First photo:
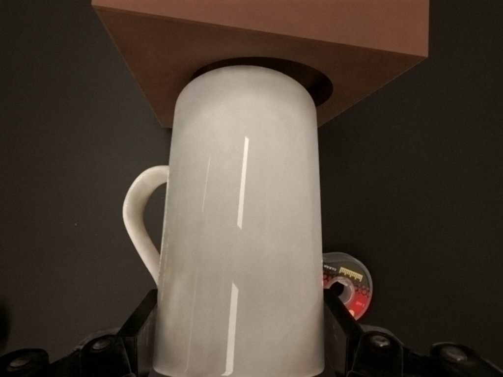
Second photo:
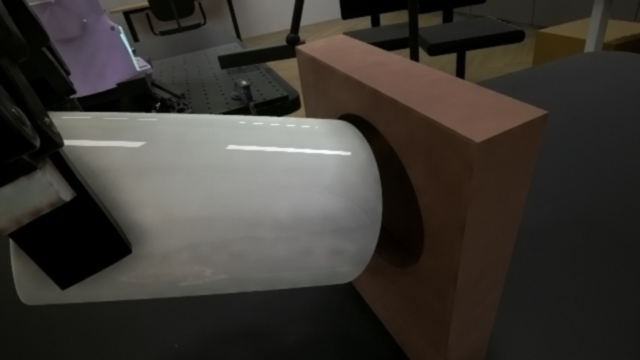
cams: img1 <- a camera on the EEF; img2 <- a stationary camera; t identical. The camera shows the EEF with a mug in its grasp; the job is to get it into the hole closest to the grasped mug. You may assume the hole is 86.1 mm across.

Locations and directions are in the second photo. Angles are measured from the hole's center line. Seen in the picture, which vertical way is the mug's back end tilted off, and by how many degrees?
Up, 18°
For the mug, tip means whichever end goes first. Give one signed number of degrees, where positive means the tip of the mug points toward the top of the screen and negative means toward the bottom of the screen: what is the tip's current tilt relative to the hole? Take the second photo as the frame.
-18
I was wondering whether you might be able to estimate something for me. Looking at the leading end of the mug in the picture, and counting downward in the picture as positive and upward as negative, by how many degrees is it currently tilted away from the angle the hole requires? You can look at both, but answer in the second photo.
+18°
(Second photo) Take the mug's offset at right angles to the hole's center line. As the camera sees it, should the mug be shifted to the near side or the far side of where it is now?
the near side
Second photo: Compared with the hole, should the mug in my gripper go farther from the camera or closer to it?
It should go closer to the camera.
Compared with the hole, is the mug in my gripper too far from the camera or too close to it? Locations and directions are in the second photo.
It's too far from the camera.
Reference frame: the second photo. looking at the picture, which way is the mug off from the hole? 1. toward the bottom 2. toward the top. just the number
2
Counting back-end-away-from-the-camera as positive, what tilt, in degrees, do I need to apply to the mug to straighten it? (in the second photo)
15 degrees
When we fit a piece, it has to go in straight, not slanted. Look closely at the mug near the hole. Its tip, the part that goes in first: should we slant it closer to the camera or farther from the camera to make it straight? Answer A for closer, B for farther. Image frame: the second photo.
A
